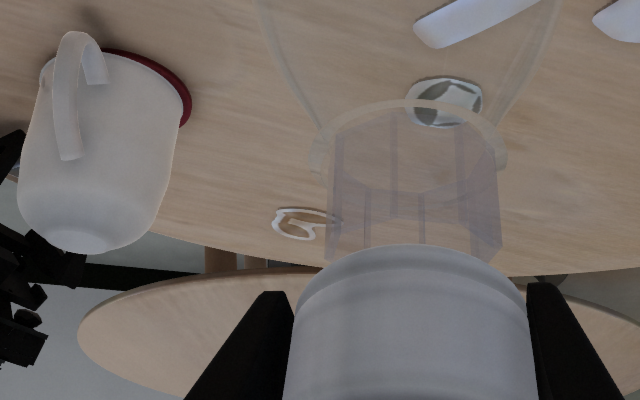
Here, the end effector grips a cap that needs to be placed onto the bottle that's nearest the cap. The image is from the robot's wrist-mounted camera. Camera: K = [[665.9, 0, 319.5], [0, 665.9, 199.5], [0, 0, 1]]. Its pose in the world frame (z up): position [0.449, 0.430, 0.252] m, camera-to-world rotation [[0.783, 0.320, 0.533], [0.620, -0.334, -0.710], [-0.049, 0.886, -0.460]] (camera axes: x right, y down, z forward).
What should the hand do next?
Swing the cap's rear end 16° farther from the camera, pivoting on its leading end. Move the cap 1.8 mm farther from the camera. Then slide it straight on.
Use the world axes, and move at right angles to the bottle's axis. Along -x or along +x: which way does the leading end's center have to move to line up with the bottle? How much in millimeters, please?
1.4 mm +x
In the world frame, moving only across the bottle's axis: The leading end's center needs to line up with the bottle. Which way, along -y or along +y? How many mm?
1.2 mm -y
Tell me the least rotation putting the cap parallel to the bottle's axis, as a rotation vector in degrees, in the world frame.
[10, 12, 0]
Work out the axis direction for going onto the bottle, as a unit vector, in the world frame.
[0.00, 0.00, -1.00]
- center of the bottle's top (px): [409, 253]
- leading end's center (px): [409, 306]
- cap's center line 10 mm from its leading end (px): [409, 369]
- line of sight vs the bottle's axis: 67°
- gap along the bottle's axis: 9.1 mm
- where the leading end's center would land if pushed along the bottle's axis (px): [409, 248]
